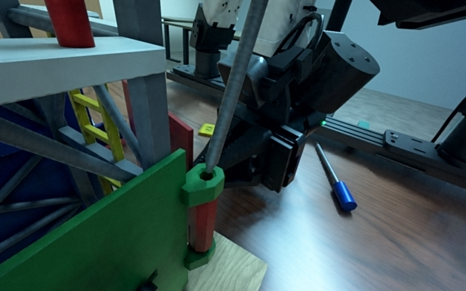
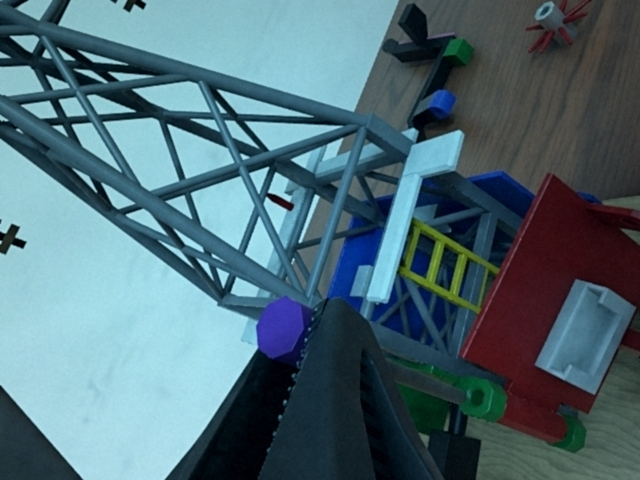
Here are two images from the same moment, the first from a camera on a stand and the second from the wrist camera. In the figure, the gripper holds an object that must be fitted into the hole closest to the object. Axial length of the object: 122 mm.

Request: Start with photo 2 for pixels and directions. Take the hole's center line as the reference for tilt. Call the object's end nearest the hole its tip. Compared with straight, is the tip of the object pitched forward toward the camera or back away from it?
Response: The tip is pitched back away from the camera.
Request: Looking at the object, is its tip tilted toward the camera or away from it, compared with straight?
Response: away
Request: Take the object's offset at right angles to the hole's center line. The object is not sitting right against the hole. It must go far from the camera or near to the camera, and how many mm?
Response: Near to the camera, by 2 mm.
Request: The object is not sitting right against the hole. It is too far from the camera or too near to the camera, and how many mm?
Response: Too far from the camera, by 2 mm.
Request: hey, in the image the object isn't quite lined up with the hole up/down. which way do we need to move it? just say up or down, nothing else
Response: up
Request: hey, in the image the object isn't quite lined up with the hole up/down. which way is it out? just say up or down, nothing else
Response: down
